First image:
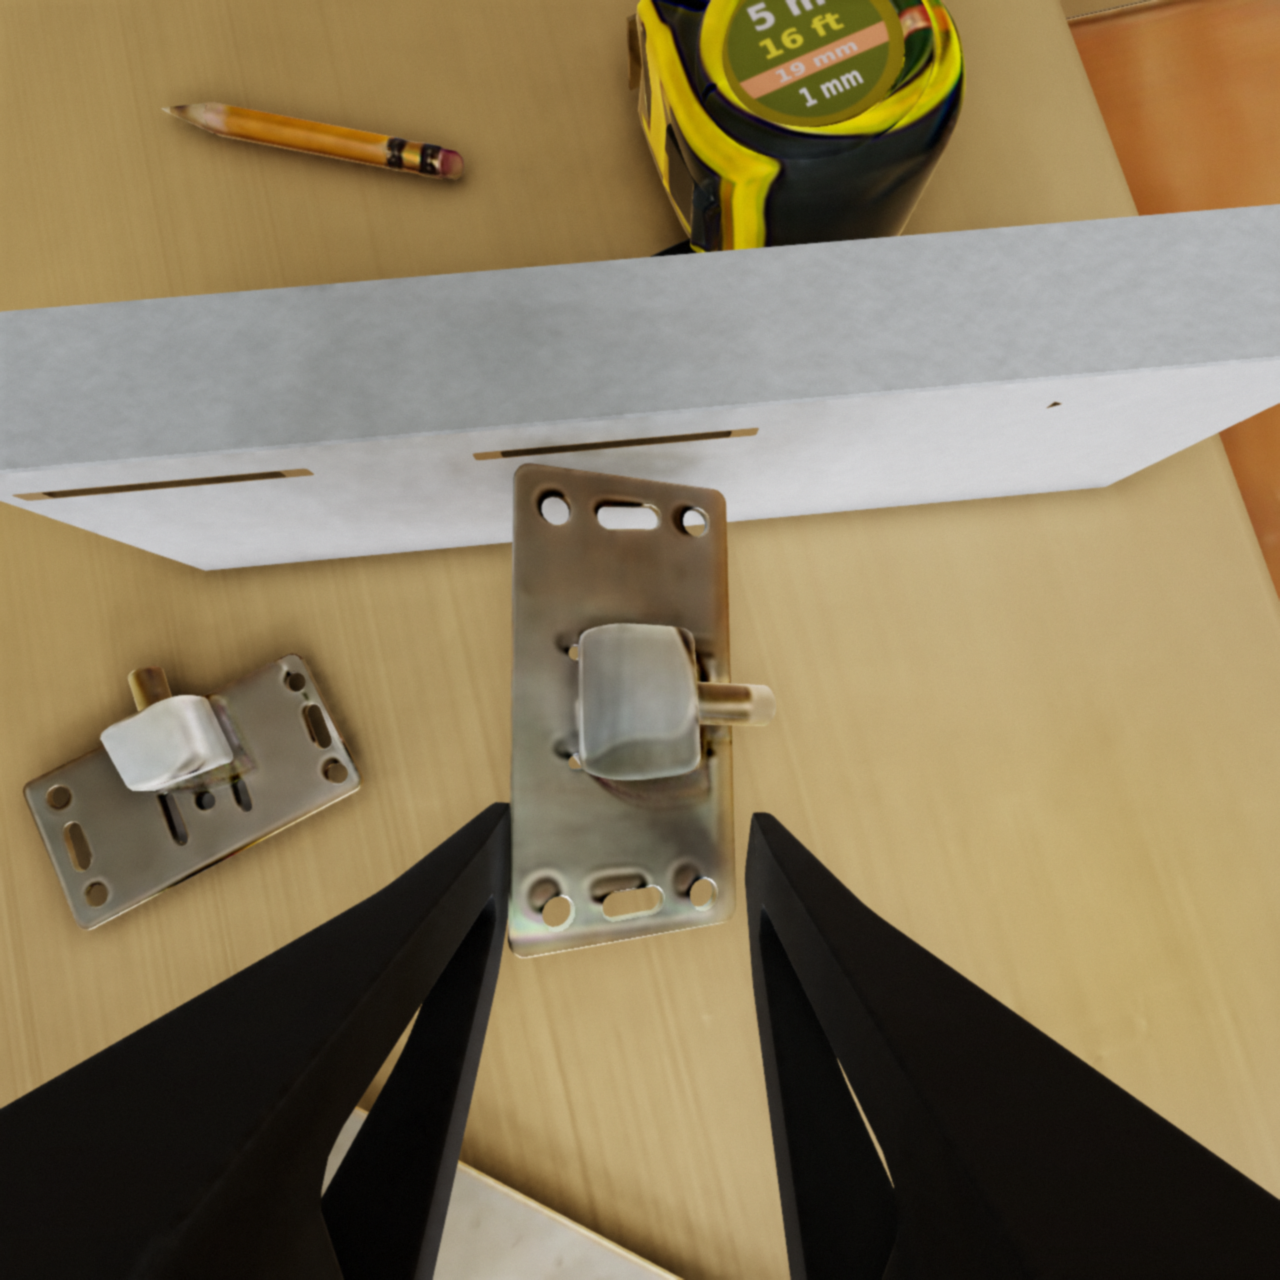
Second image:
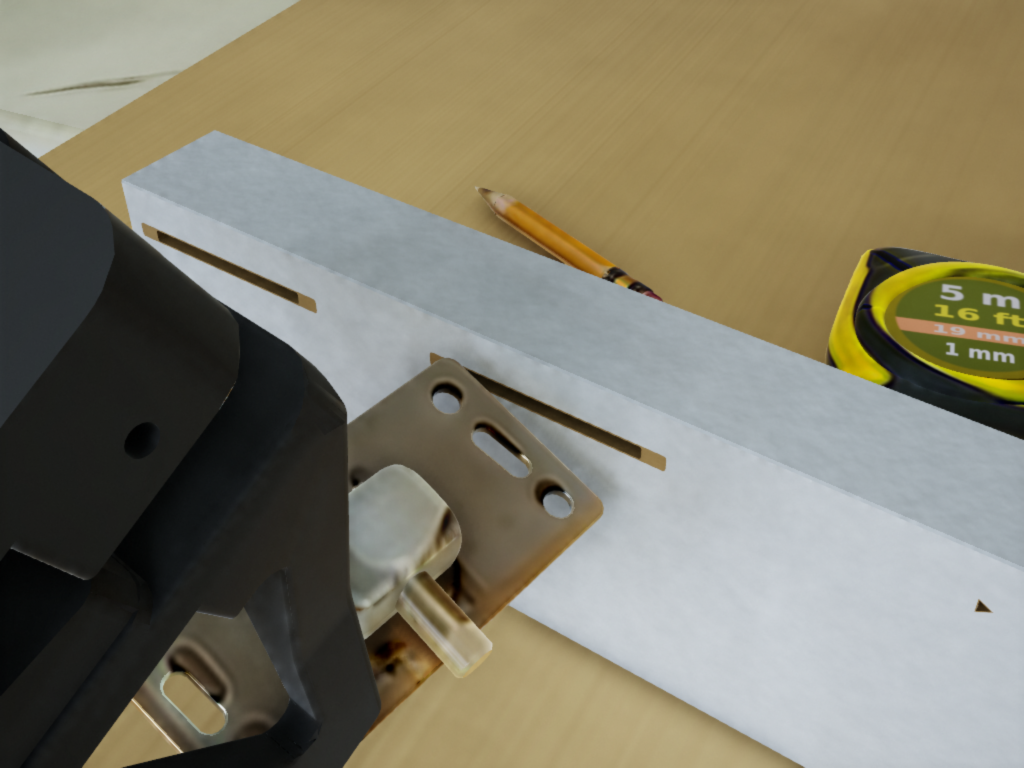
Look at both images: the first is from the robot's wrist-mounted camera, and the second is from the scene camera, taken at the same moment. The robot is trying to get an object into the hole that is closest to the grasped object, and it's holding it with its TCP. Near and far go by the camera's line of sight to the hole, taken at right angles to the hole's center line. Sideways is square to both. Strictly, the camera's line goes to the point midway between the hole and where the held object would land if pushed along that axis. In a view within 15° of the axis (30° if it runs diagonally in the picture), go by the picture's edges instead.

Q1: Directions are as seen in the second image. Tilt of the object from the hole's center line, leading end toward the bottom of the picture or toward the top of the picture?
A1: down

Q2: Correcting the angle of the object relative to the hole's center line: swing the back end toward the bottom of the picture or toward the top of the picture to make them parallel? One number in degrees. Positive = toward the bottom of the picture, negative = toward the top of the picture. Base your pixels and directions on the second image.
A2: 3

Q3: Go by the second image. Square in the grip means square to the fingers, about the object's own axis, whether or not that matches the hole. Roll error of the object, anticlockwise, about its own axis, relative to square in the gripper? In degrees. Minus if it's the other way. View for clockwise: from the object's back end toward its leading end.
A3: -23

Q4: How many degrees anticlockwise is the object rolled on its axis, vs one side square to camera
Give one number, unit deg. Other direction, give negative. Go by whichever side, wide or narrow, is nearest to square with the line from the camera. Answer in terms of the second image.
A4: 14

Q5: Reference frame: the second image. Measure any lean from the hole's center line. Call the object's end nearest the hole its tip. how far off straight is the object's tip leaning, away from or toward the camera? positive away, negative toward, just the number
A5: -4°

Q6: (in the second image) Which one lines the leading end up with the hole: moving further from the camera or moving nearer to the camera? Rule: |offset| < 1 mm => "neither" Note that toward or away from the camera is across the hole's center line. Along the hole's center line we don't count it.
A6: neither

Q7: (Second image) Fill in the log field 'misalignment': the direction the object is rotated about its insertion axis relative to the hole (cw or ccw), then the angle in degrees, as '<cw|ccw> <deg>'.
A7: cw 22

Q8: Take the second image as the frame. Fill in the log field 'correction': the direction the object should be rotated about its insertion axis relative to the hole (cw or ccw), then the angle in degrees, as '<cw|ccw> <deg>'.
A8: ccw 22
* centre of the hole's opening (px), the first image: (616, 444)
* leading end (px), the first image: (624, 475)
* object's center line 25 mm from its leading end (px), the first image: (626, 619)
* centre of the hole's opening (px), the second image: (541, 408)
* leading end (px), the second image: (526, 428)
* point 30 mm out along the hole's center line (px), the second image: (433, 509)
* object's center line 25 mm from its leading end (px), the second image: (425, 511)
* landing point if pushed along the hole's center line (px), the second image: (545, 410)
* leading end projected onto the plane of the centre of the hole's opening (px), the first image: (621, 443)
